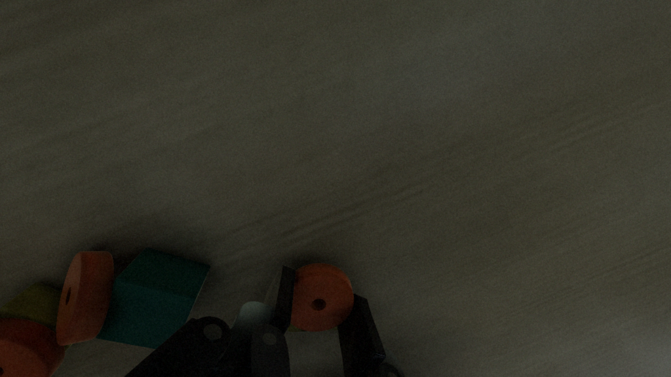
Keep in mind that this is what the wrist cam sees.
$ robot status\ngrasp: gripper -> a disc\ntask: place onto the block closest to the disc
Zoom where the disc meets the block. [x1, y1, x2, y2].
[260, 207, 430, 377]
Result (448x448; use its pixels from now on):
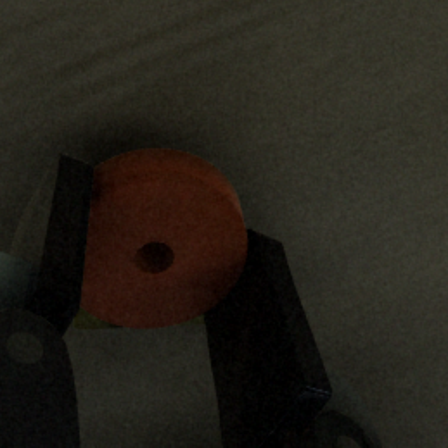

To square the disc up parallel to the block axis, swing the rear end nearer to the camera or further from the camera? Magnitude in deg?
0°

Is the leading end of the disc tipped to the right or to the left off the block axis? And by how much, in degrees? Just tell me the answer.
Right, 4°

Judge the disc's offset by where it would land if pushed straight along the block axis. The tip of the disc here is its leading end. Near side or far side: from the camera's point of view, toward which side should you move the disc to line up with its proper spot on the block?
Far side

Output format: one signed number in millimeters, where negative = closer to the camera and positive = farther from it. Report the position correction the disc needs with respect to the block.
16
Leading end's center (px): (151, 221)
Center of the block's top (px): (152, 275)
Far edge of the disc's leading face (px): (162, 289)
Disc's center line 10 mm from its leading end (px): (153, 258)
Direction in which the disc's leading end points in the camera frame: [-0.10, -0.33, 0.94]
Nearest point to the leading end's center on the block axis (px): (153, 280)
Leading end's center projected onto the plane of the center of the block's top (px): (151, 216)
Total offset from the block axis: 16 mm
